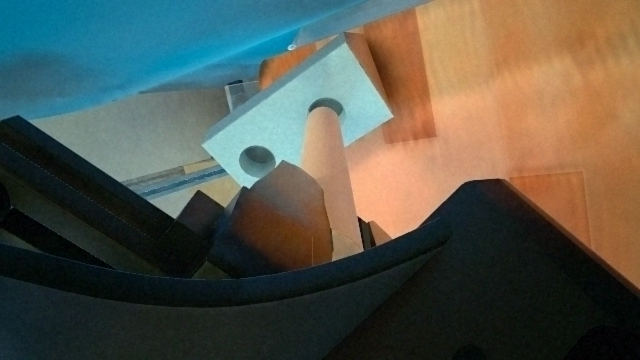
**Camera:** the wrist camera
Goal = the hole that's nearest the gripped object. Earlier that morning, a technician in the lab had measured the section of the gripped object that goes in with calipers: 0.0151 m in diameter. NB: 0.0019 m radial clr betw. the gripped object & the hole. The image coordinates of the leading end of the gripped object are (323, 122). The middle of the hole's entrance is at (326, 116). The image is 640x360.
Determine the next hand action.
Tilt the gripped object's back end 10 degrees away from the viewer, pivoting on its leading end. Move the gripped object 1.8 mm to the right and 1.9 mm away from the viewer. Then guide it straight in.
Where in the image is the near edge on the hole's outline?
(325, 97)
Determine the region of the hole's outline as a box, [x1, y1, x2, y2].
[306, 97, 345, 134]
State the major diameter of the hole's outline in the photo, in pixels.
39 px
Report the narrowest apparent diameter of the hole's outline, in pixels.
36 px
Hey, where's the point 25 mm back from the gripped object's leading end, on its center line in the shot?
(323, 137)
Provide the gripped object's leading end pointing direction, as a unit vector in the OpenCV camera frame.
[0.00, -0.37, 0.93]
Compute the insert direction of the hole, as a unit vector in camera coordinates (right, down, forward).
[-0.01, -0.52, 0.85]
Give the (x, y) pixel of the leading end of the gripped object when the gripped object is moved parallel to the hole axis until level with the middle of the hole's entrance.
(322, 112)
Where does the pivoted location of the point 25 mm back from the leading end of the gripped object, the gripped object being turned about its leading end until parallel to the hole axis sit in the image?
(324, 147)
